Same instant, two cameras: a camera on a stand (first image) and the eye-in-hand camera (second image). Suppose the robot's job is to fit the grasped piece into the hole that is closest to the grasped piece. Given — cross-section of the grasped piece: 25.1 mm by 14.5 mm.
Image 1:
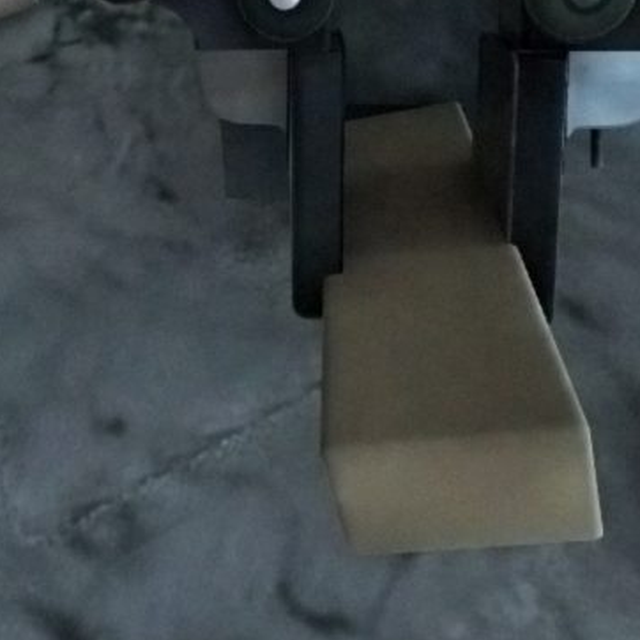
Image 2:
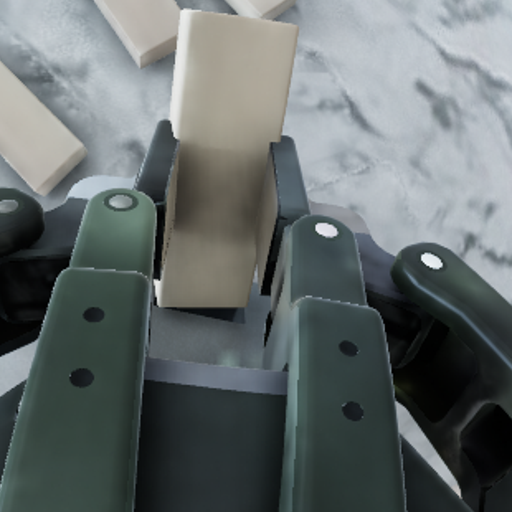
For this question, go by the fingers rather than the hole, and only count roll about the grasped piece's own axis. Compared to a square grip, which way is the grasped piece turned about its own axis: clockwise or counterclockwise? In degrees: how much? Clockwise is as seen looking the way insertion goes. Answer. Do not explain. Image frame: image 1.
Counterclockwise, 12 degrees
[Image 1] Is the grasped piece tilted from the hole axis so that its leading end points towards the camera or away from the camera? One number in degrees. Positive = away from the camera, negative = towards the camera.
-1
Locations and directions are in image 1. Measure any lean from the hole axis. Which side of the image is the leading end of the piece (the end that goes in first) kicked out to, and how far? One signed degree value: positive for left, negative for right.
6°
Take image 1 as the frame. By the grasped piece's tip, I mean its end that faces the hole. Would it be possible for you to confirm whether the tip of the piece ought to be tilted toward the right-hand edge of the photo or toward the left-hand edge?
It ought to be tilted toward the right-hand edge.
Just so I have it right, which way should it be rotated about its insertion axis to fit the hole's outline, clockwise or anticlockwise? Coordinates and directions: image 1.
Clockwise
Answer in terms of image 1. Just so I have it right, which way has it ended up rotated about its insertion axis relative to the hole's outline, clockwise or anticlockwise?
Anticlockwise
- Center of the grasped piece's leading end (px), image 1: [397, 145]
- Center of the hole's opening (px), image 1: [394, 141]
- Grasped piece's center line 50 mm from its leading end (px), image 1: [429, 321]
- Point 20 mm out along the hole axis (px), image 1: [390, 192]
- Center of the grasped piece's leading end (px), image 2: [199, 293]
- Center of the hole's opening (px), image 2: [200, 299]
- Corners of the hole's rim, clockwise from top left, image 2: [158, 274], [243, 292], [245, 324], [152, 305]
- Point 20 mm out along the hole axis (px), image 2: [217, 239]
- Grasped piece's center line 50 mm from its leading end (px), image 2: [224, 119]
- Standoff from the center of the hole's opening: 1.7 mm
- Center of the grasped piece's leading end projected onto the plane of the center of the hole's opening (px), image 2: [198, 298]
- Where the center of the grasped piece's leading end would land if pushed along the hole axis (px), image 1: [398, 141]
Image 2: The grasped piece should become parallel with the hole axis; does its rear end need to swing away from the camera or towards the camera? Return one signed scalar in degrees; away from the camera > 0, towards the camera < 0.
0
